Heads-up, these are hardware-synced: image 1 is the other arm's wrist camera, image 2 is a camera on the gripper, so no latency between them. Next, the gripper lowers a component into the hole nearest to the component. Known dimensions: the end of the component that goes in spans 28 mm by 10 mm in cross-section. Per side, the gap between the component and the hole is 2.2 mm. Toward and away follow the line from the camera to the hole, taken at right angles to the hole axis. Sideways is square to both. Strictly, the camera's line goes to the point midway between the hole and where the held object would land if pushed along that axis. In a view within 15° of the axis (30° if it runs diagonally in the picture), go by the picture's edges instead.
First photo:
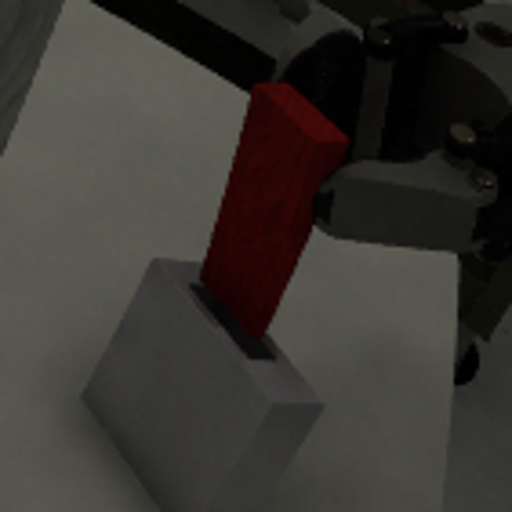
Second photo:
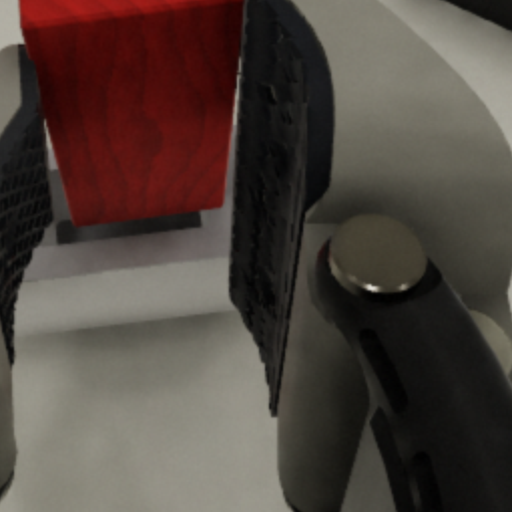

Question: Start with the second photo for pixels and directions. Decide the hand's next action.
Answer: Tilt the component's tail end 10° towards the camera, pivoting on its lower end. Shift the component 4.7 mm left and 2.7 mm away from the camera. Then slide it straight in.

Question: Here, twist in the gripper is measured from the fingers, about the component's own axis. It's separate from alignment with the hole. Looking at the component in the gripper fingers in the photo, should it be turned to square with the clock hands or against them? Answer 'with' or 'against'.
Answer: with

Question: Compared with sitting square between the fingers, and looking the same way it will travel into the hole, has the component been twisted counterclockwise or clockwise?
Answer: counterclockwise
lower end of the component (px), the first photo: [230, 309]
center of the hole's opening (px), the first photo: [233, 322]
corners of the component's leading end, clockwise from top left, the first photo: [196, 279], [208, 277], [264, 340], [252, 341]
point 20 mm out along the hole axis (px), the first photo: [263, 267]
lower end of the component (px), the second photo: [147, 206]
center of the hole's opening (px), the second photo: [120, 198]
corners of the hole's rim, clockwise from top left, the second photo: [31, 172], [200, 151], [212, 225], [37, 247]
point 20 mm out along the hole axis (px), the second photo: [112, 164]
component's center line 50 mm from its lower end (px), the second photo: [133, 50]
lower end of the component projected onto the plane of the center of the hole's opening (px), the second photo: [147, 207]
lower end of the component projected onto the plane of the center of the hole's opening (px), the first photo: [228, 311]
